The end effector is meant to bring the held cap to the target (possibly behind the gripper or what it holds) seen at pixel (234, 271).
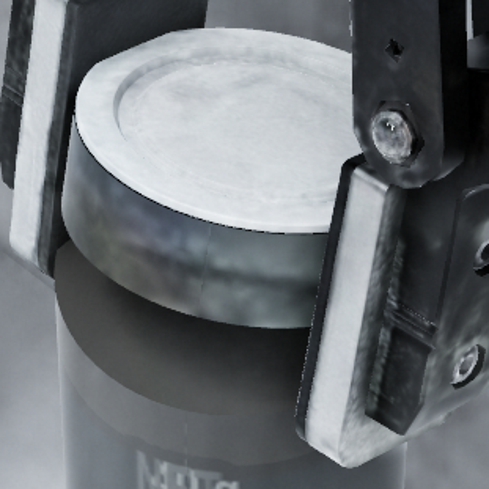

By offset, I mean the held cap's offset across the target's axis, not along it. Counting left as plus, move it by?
1 mm
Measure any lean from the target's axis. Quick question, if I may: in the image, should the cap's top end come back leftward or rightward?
It should come back 8° leftward.
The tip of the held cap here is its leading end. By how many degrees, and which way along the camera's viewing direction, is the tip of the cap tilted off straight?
18° toward the camera
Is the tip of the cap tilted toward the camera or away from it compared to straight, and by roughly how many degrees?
Toward the camera, 18°
